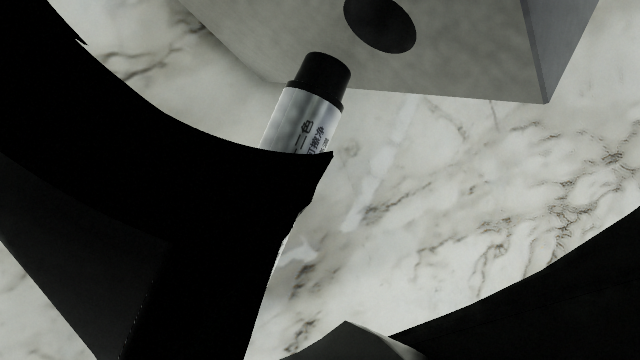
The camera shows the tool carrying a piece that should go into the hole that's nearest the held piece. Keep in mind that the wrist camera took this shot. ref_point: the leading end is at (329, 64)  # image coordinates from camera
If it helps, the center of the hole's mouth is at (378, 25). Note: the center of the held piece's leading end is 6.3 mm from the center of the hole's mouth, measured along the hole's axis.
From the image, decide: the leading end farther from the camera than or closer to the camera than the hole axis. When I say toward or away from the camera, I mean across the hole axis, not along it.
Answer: Farther
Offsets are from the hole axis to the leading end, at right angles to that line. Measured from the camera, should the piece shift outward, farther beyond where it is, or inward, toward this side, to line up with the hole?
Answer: Inward
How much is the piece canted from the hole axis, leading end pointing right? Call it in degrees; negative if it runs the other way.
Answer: -8
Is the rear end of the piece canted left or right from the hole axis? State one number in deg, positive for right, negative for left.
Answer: 8
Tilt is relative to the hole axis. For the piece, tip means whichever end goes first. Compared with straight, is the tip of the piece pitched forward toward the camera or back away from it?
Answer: The tip is pitched forward toward the camera.
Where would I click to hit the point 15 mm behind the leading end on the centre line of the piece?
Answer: (295, 140)
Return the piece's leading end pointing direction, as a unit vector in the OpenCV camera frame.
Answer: [0.39, -0.92, 0.06]
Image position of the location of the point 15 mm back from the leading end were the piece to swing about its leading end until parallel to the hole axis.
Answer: (285, 133)
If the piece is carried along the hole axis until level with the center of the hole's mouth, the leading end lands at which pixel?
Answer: (346, 36)
